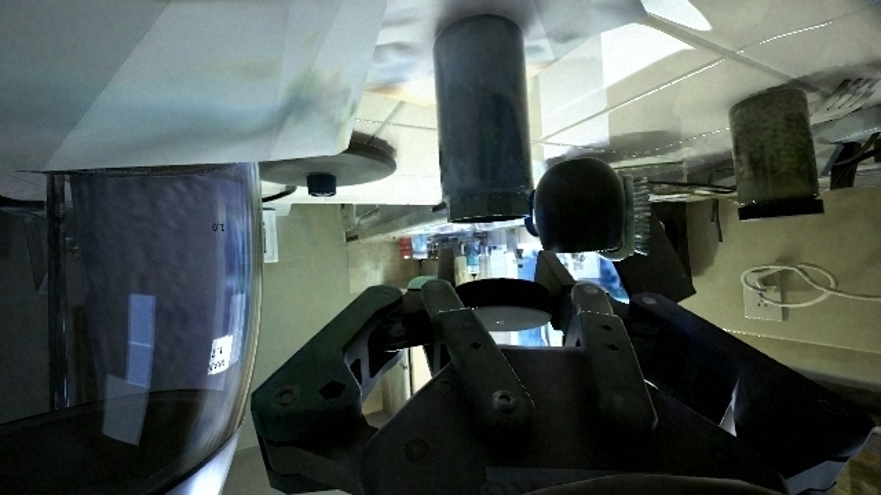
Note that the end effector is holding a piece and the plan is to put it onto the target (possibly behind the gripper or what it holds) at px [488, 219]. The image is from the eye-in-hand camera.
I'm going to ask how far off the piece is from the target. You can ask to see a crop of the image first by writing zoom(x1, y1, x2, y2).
zoom(410, 200, 580, 370)
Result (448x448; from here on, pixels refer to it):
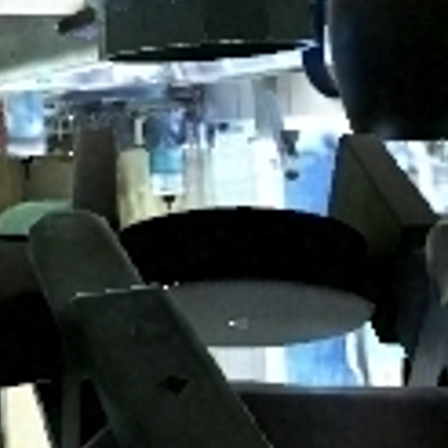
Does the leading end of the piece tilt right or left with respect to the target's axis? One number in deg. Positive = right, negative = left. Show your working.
Leading end at (233, 251)
10 mm back along its center line: (236, 307)
If it were straight, that would be at (237, 308)
The difference has a component of 1.3 px left
At about 5.96 px/mm, that's 1.3 / 5.96 = 0.2 mm
Its back end leans asin(0.2 / 10) = 1° that way, so its leading end points right
Answer: 1
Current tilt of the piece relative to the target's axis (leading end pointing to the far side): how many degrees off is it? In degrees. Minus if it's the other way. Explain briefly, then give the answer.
If it were straight, the piece would be seen about 98° from end-on
It's seen about 72° from end-on
Its back end leans 98 - 72 = 26° to the near side, so its leading end points to the far side
Answer: 26
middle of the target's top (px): (207, 53)
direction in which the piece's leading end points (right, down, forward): [0.03, -0.90, 0.44]
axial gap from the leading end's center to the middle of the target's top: 35.0 mm
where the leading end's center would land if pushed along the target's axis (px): (220, 50)
